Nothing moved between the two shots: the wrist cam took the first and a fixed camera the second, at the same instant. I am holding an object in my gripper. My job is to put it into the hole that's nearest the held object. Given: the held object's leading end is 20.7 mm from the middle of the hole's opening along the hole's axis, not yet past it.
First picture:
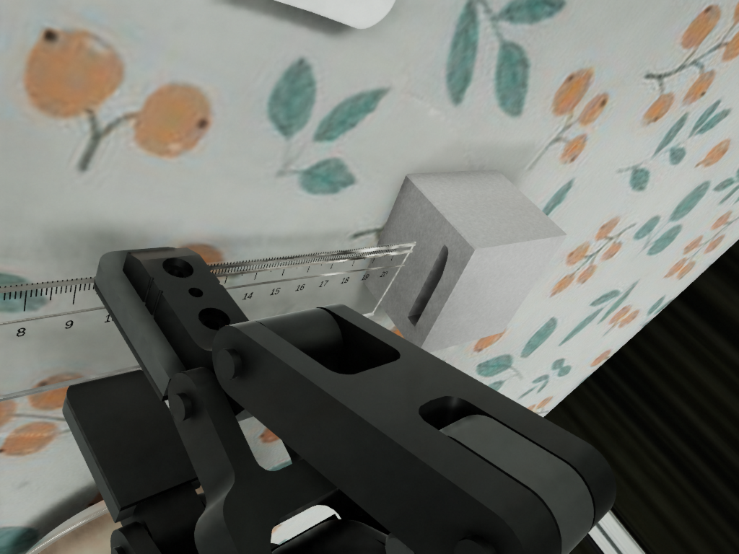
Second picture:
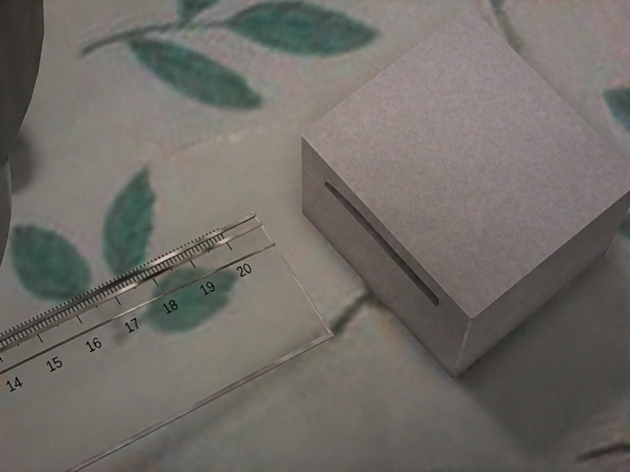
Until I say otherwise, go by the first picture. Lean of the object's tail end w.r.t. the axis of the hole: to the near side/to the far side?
near side
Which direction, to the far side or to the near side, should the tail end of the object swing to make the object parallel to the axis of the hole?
far side
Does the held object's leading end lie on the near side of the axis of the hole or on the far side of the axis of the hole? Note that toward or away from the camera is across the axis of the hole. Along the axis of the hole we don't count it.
near side
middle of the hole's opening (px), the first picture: (428, 287)
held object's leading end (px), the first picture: (393, 280)
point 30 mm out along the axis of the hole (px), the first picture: (369, 299)
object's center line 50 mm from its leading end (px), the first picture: (292, 298)
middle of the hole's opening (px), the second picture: (380, 241)
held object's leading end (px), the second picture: (294, 272)
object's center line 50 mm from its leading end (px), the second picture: (106, 367)
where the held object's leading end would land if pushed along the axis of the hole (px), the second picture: (360, 220)
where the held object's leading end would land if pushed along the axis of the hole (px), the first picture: (434, 273)
